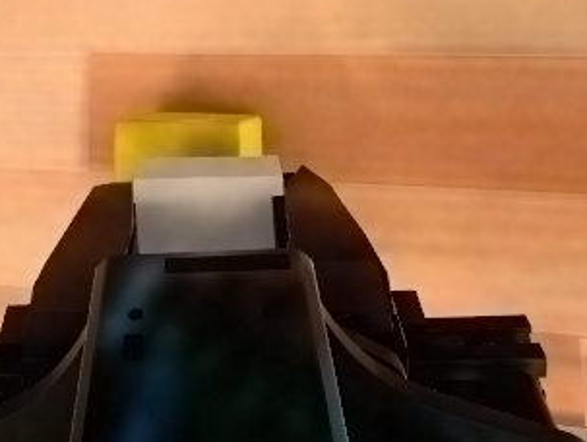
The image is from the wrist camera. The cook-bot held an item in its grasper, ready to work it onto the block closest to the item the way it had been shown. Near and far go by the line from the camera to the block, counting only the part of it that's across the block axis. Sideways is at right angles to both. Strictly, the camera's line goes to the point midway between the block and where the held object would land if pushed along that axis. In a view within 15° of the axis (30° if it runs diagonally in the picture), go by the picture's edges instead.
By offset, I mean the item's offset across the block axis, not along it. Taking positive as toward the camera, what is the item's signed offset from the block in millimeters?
+5.9 mm
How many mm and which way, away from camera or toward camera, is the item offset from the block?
5.9 mm toward the camera.
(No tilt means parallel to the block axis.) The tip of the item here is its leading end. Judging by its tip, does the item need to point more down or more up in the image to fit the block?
down
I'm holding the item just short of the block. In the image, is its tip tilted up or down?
Up
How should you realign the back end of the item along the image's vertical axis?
Tilt it up
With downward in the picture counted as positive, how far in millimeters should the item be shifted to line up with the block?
-10.5 mm
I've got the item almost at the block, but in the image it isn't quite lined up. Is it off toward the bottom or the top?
bottom
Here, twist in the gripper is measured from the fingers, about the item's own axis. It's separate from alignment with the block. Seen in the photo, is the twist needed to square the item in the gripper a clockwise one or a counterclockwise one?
It's a counterclockwise twist.
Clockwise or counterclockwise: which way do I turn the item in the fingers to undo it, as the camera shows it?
counterclockwise
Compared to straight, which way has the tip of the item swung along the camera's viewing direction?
Away from the camera
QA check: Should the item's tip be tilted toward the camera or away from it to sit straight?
The tip should be tilted 6° toward the camera.
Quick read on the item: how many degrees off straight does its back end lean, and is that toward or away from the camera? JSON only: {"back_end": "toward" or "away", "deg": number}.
{"back_end": "toward", "deg": 6}
